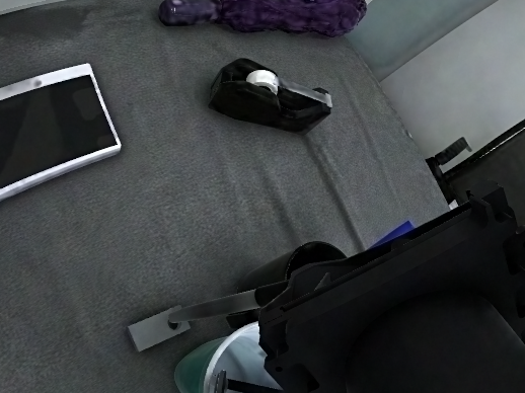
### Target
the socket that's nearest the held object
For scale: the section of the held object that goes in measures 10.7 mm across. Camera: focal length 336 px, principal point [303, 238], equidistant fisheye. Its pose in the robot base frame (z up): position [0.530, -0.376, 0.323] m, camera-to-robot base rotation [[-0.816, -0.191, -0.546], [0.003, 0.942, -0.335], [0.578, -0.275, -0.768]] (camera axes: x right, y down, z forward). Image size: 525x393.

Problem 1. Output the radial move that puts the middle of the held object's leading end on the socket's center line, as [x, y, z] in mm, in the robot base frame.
[-5.4, 2.8, 0.0]

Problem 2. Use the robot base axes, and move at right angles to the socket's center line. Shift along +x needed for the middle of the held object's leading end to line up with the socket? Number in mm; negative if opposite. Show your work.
Move right ≈ 5.5 mm, along [-1.00, 0.00, 0.00]
Move toward the bottom of the picture ≈ 2.8 mm, along [0.00, 1.00, 0.00]
x: 5.5 × -1.0 + 2.8 × 0.0 = -5.5 mm
Answer: -5.5

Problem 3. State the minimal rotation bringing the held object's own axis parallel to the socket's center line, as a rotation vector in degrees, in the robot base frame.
[-7, 19, 0]

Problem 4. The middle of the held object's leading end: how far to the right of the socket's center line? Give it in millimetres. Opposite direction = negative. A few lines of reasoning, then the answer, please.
Leading end at [171, 318], socket at [174, 322]
Gap along the axis ≈ 10.3 mm
Pushed straight in, it lands at [169, 318]
Its miss has a component of 5.8 px left
Scale that way ≈ 1.06 px/mm
Offset = 5.8 / 1.06 = 5.5 mm
Answer: -5.5

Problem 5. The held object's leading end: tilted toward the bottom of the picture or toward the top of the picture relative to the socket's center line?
Down

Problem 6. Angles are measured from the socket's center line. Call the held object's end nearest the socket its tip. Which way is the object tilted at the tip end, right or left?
Left

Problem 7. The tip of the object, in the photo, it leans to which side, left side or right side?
left

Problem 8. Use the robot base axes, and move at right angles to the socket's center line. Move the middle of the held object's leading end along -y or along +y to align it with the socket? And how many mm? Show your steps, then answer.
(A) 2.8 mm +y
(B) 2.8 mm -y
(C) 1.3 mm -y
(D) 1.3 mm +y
Move right ≈ 5.5 mm, along [-1.00, 0.00, 0.00]
Move toward the bottom of the picture ≈ 2.8 mm, along [0.00, 1.00, 0.00]
y: 5.5 × 0.0 + 2.8 × 1.0 = 2.8 mm
Answer: A

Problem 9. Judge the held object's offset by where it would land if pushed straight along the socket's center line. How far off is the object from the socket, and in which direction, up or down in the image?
2.8 mm up

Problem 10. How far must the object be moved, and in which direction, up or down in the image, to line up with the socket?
2.8 mm down

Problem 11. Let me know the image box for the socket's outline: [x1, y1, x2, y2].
[167, 315, 181, 329]

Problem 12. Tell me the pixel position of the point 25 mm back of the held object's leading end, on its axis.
[188, 313]

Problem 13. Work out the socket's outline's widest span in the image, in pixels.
15

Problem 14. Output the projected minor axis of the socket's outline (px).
14

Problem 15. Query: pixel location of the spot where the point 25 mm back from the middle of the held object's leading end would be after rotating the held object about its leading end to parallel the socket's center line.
[178, 316]
